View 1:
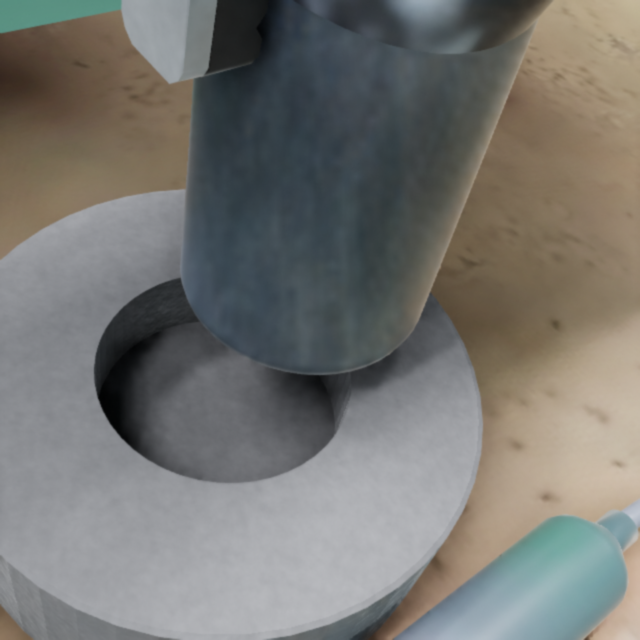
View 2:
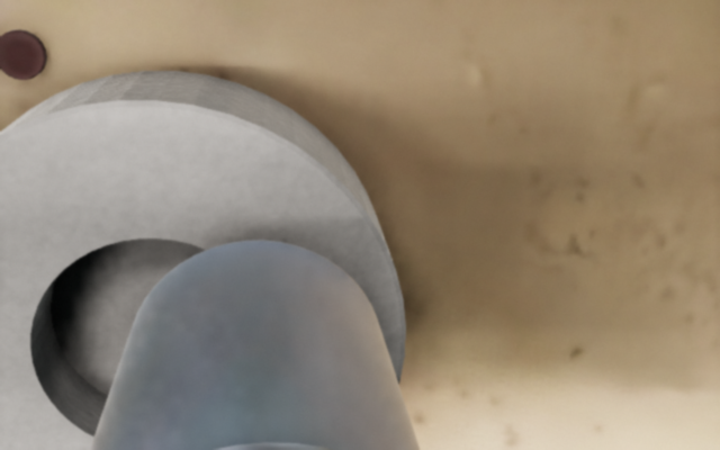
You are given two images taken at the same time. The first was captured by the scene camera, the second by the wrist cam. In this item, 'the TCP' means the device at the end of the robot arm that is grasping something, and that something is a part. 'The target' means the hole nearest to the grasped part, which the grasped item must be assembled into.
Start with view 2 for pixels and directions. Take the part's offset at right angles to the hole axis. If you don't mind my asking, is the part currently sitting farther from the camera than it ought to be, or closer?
closer
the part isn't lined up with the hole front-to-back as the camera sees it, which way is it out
forward, toward the camera
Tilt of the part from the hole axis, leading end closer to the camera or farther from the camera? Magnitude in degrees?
farther, 2°
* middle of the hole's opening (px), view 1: [226, 368]
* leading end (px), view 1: [301, 285]
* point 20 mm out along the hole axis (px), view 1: [235, 314]
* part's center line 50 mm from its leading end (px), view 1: [341, 113]
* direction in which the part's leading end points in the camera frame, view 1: [-0.18, 0.66, 0.73]
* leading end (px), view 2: [257, 351]
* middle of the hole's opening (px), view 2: [156, 350]
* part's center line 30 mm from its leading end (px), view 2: [257, 419]
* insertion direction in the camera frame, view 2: [-0.10, -0.35, 0.93]
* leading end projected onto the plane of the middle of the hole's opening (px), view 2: [258, 331]
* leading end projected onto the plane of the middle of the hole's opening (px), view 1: [294, 311]
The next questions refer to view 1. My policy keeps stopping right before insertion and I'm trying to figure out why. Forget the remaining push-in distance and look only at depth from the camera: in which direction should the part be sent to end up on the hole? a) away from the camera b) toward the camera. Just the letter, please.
b
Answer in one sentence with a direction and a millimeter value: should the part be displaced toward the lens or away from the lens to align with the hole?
It should be displaced 22.1 mm toward the lens.
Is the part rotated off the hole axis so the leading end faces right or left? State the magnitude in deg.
right, 1°
